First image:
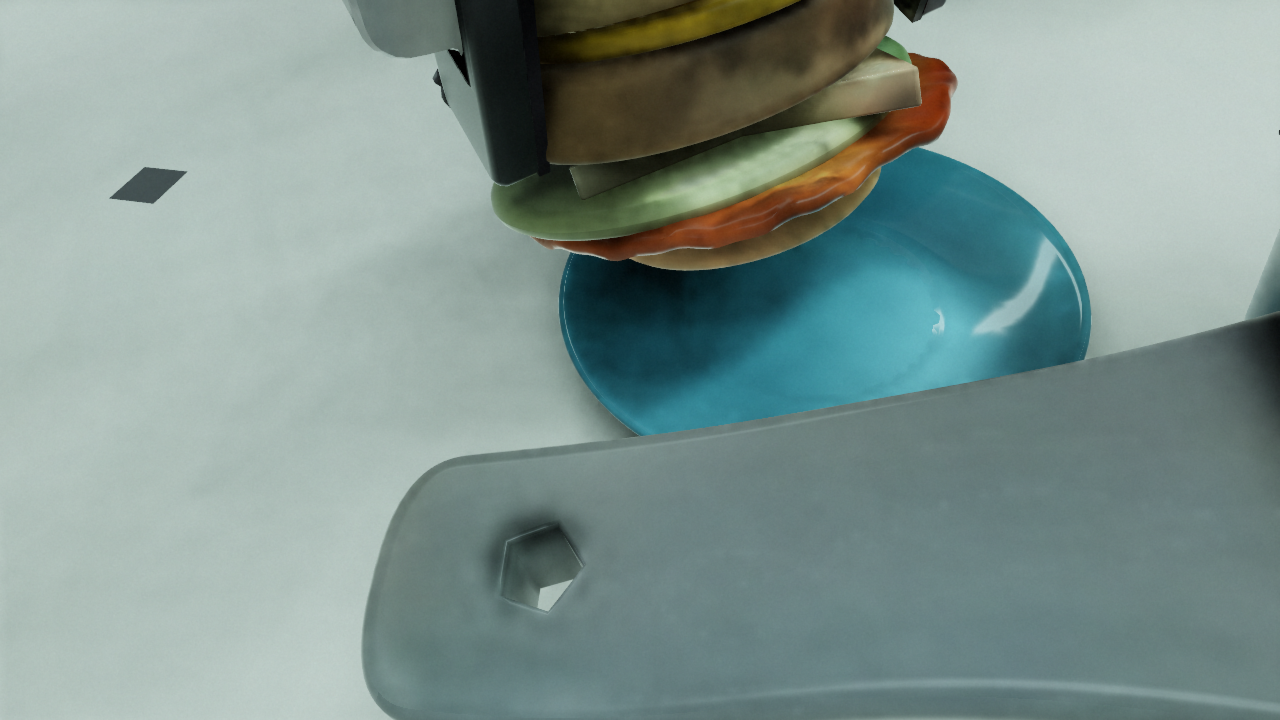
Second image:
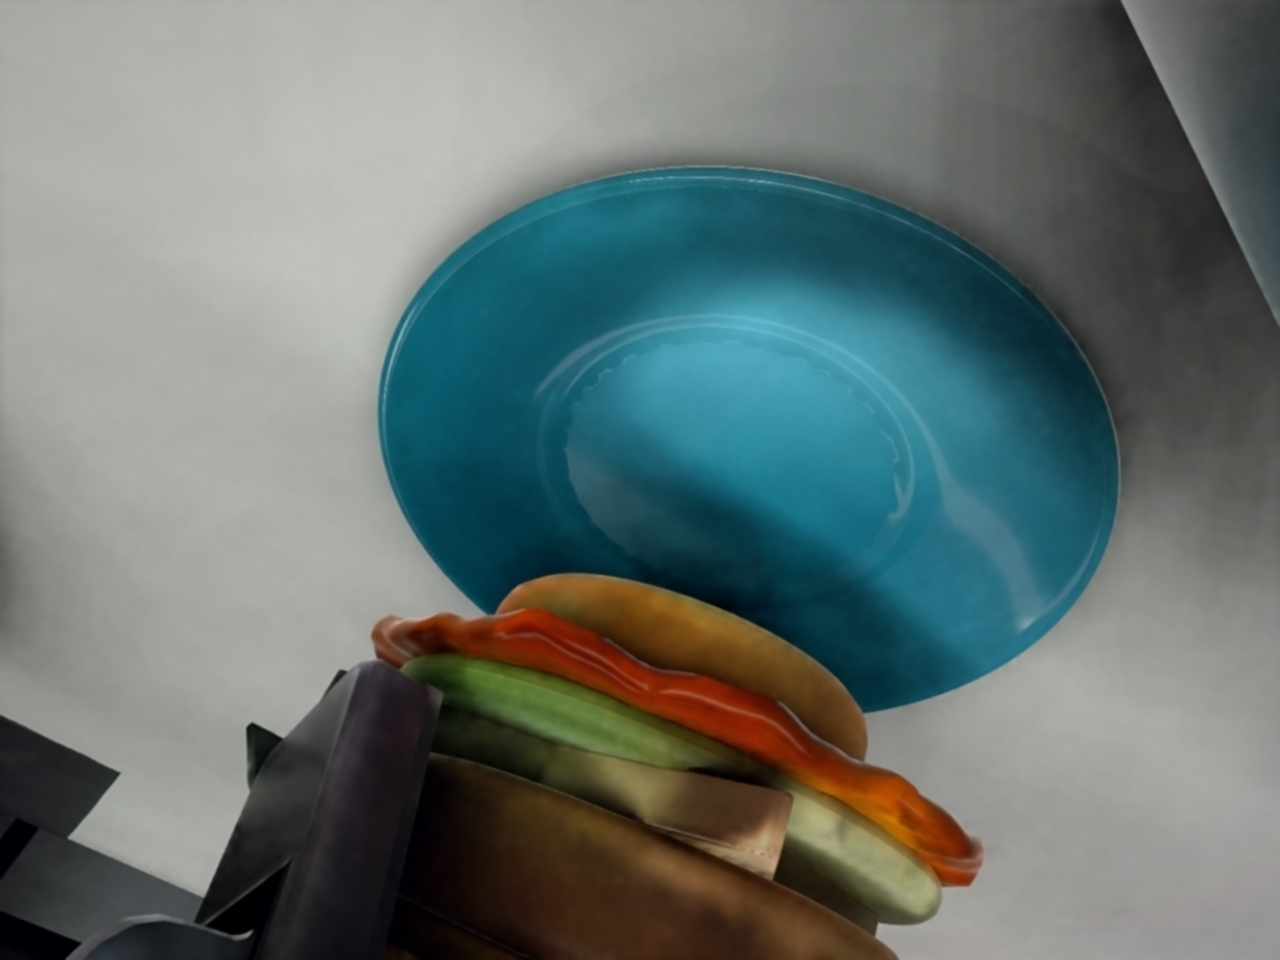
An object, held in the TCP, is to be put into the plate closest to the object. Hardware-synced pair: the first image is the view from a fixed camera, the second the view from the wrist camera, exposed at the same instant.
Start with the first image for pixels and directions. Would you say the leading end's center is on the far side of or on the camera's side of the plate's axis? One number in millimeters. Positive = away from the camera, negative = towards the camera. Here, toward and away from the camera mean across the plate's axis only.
+4

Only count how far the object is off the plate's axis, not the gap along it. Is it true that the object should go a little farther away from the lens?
No

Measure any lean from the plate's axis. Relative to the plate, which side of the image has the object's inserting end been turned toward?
Right

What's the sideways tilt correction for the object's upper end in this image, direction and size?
Right, 13°

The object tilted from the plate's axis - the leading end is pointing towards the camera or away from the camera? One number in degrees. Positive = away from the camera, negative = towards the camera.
-11

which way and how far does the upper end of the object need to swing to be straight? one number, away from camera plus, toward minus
-11°
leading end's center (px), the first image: (743, 203)
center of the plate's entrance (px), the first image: (808, 275)
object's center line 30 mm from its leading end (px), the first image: (703, 45)
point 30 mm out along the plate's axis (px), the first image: (817, 141)
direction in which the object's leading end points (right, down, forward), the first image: [0.29, 0.79, 0.54]
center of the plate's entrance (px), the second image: (717, 524)
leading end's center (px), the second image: (683, 660)
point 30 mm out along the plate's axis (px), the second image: (678, 710)
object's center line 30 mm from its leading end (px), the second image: (605, 884)
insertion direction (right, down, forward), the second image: [0.22, -0.67, 0.71]
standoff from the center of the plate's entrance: 14 mm
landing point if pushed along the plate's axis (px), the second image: (700, 582)
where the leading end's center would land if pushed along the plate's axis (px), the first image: (743, 261)
